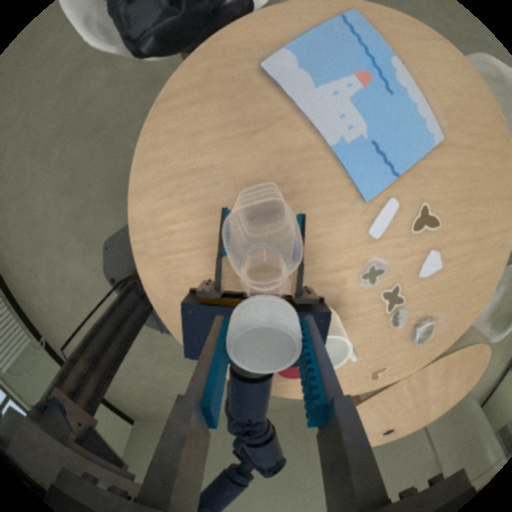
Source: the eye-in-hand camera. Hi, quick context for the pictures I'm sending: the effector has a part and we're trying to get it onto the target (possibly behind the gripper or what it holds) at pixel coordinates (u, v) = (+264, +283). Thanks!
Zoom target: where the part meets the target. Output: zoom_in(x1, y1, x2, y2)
zoom_in(180, 240, 340, 400)
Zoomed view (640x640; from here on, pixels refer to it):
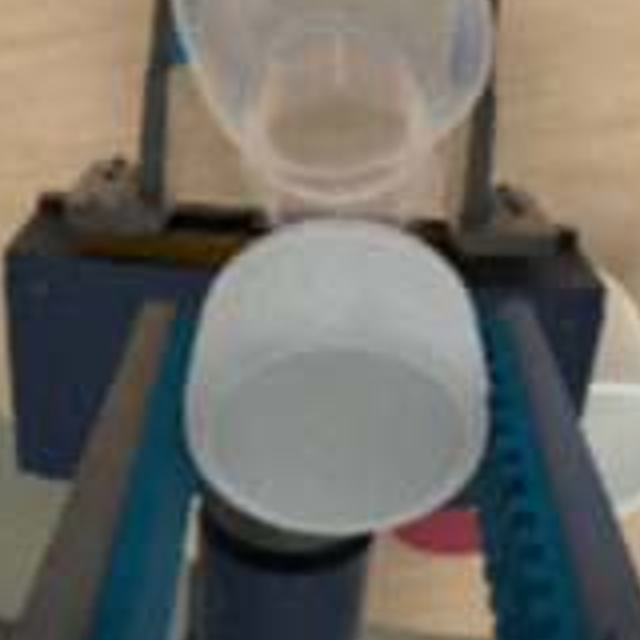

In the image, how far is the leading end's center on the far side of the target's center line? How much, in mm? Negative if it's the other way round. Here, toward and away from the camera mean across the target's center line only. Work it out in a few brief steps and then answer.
Leading end at [337, 323], target at [338, 172]
Gap along the axis ≈ 23.7 mm
Pushed straight on, it lands at [337, 215]
Its miss has a component of 43.6 px away from the camera
Scale that way ≈ 5.87 px/mm
Offset = 43.6 / 5.87 = 7.4 mm
Final answer: 7.4

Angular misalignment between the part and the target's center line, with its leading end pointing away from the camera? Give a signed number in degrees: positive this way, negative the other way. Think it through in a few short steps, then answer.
If it were straight, the part would be seen about 41° from end-on
It's seen about 36° from end-on
Its rear end leans 41 - 36 = 5° towards the camera, so its leading end points away from the camera
Final answer: 5
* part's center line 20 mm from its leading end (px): [337, 434]
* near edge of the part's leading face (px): [336, 211]
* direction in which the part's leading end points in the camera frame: [0.03, -0.33, 0.94]
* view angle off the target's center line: 32°
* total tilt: 5°
